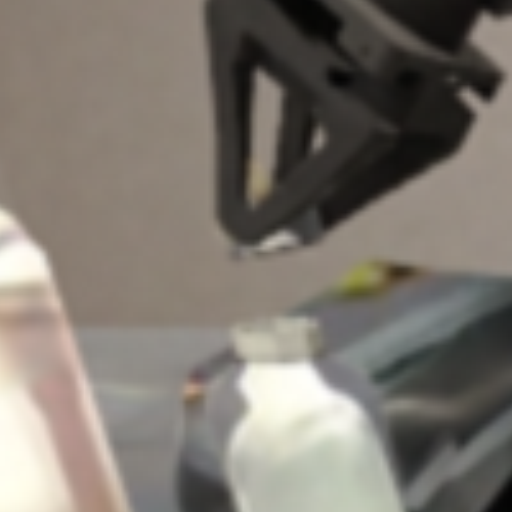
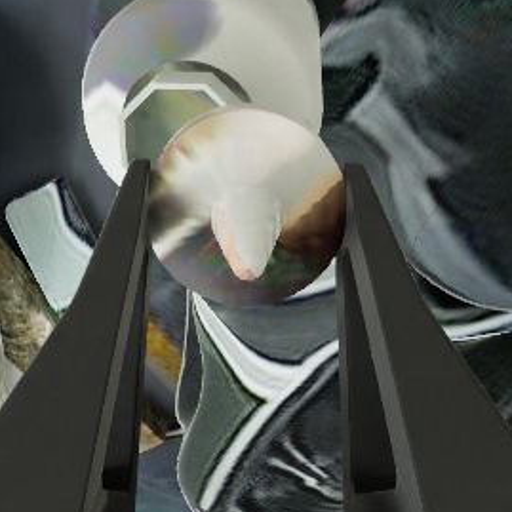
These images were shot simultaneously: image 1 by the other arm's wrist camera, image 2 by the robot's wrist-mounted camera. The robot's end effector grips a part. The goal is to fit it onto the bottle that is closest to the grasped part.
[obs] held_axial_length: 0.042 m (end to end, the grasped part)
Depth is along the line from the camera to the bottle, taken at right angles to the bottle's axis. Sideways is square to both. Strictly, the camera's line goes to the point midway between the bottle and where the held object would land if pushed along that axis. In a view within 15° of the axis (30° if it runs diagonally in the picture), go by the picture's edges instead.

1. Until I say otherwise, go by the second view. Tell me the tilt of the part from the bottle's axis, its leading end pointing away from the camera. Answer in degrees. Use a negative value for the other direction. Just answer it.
11
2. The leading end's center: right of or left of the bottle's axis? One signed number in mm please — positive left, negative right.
-16.4
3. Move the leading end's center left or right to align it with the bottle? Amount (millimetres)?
left, 16.4 mm
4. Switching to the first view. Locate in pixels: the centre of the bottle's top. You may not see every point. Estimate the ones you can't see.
(274, 325)
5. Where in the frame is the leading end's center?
(278, 249)
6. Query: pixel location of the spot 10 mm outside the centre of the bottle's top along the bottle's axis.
(267, 297)
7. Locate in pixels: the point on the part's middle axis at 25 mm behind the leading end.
(251, 178)
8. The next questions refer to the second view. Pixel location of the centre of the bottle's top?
(181, 144)
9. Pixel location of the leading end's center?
(245, 194)
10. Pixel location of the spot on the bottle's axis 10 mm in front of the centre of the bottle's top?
(173, 160)
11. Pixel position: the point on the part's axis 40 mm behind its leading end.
(248, 263)
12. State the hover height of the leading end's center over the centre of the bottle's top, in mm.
24.8 mm
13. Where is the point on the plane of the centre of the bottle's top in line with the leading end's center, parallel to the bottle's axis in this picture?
(254, 149)
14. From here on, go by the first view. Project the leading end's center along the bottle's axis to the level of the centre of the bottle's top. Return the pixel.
(294, 317)
